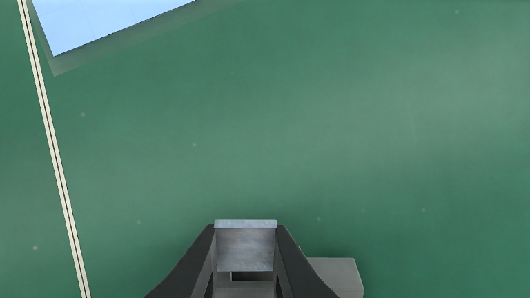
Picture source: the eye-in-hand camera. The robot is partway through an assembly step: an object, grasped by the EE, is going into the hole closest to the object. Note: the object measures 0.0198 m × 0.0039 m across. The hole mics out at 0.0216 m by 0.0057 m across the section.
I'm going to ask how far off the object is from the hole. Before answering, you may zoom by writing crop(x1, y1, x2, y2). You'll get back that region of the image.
crop(180, 128, 350, 298)
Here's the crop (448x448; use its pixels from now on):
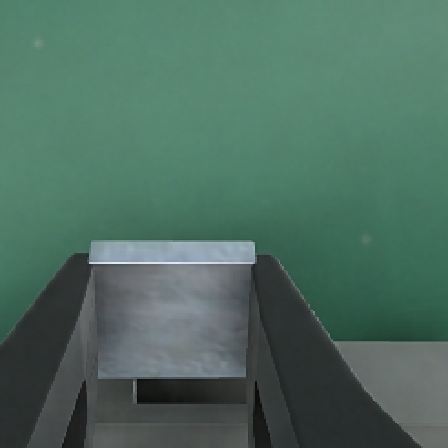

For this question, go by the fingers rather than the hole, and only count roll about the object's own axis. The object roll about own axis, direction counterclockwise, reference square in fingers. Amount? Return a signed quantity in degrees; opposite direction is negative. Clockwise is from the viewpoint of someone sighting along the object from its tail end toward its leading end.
0

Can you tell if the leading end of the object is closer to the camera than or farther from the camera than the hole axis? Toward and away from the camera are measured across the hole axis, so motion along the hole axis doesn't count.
closer

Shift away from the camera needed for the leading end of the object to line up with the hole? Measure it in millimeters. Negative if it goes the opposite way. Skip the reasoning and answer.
+2.7

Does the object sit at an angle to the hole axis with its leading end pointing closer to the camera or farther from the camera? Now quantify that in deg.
2° farther

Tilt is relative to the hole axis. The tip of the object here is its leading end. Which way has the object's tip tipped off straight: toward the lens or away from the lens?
Away from the lens, by 2°.

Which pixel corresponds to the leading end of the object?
[172, 366]

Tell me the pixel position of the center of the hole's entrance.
[212, 387]

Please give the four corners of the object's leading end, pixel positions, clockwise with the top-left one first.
[98, 354], [247, 353], [249, 377], [95, 378]

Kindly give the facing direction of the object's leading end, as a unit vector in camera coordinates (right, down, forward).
[-0.03, 0.86, 0.50]

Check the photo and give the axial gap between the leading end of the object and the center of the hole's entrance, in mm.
7.0

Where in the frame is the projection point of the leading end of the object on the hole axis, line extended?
[212, 349]

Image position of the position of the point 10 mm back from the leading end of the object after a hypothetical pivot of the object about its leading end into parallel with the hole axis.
[172, 309]

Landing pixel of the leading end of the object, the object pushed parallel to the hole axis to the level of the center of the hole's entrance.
[173, 403]

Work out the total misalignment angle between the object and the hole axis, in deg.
2
